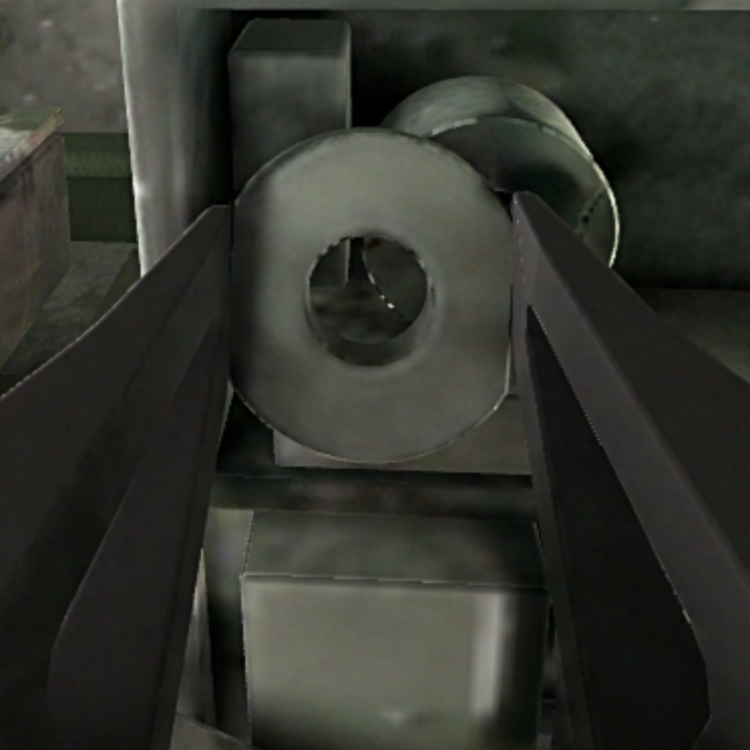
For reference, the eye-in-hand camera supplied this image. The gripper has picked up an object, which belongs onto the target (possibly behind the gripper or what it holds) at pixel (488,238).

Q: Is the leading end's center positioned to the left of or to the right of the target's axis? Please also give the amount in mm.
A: Left, 19 mm

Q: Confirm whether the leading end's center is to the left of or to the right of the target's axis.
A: Left

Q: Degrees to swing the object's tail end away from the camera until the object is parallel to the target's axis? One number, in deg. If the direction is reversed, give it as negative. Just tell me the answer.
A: +15

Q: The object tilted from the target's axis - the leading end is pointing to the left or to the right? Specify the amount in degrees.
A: Left, 2 deg

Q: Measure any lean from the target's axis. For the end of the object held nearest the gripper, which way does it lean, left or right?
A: right
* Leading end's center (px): (368, 283)
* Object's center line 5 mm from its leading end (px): (367, 294)
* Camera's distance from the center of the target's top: 12.7 cm
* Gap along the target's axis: 9 mm
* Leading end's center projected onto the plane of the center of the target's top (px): (368, 249)
